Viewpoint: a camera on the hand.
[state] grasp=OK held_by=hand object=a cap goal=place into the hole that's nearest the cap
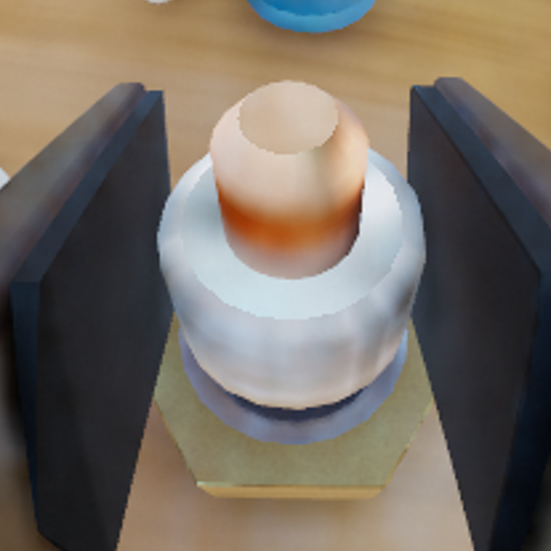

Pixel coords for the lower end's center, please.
[294, 299]
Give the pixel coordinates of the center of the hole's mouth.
[293, 330]
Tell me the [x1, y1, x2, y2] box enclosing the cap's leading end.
[180, 205, 408, 408]
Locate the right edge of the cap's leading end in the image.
[408, 295]
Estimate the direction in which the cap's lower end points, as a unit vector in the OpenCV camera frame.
[0.03, 0.51, 0.86]
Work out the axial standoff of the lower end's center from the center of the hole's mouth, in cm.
3.1 cm
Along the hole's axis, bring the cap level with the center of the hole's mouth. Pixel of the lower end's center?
[295, 358]
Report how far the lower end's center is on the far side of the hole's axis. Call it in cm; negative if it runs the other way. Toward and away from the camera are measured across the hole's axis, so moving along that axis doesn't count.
-0.5
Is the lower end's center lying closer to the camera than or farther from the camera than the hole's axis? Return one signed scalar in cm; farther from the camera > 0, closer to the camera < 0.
-0.5
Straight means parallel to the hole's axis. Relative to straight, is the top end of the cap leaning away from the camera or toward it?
It leans 9 degrees away from the camera.
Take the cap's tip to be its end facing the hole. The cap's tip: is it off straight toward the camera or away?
Toward, by 9°.
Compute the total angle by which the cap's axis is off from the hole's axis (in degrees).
9°
